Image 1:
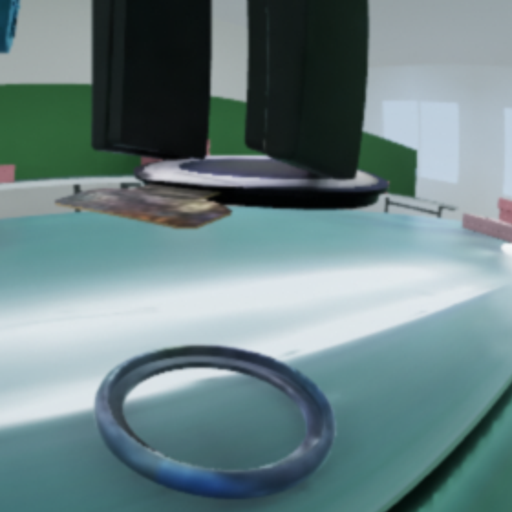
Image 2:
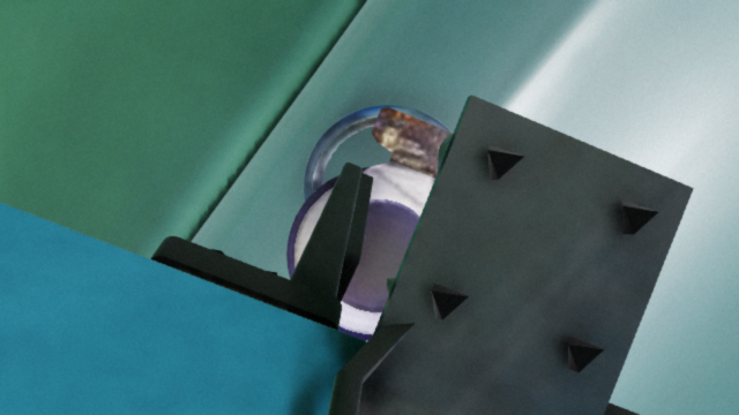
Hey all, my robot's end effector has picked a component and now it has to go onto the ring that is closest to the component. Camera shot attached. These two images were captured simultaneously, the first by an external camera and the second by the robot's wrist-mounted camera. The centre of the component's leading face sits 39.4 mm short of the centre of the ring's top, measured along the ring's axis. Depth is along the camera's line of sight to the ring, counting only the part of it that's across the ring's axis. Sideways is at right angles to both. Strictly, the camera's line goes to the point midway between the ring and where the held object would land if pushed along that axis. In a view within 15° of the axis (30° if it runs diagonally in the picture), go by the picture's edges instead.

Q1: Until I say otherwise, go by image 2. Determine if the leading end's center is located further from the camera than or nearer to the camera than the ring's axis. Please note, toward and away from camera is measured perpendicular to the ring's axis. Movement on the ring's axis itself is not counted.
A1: Nearer

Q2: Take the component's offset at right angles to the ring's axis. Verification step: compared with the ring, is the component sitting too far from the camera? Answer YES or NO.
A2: NO
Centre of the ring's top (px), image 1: [218, 394]
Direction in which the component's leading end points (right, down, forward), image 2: [-0.02, -0.22, 0.98]
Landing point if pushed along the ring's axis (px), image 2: [383, 178]
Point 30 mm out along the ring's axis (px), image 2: [391, 229]
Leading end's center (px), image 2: [387, 228]
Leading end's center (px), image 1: [239, 187]
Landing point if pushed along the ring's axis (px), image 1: [219, 405]
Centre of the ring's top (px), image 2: [388, 190]
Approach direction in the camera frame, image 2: [-0.01, -0.35, 0.94]
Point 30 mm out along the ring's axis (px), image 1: [235, 240]

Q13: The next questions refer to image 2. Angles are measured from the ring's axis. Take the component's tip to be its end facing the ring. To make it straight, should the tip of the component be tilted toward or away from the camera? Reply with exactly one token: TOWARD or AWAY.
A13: TOWARD

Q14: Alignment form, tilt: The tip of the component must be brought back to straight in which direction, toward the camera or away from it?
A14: The tip must be brought back 7° toward the camera.

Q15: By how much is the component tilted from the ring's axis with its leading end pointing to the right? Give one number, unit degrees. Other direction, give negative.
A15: -1

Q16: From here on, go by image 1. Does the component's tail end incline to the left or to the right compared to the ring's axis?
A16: Left

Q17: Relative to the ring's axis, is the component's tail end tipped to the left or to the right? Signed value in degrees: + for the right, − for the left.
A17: -2
